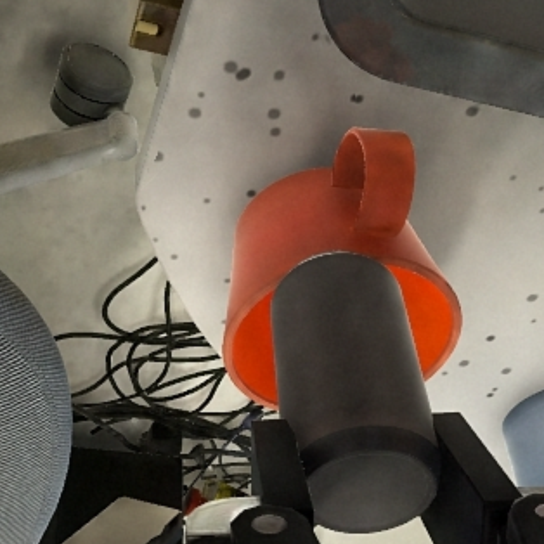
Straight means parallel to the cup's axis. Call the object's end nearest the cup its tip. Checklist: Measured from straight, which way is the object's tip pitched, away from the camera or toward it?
The tip is pitched 7° away from the camera.
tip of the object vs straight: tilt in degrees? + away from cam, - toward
+7°
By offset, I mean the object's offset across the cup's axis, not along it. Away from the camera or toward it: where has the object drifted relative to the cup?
Toward it
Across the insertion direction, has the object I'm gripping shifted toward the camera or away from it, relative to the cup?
It has shifted toward the camera.
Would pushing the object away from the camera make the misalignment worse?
No
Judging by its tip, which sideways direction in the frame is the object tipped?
Right
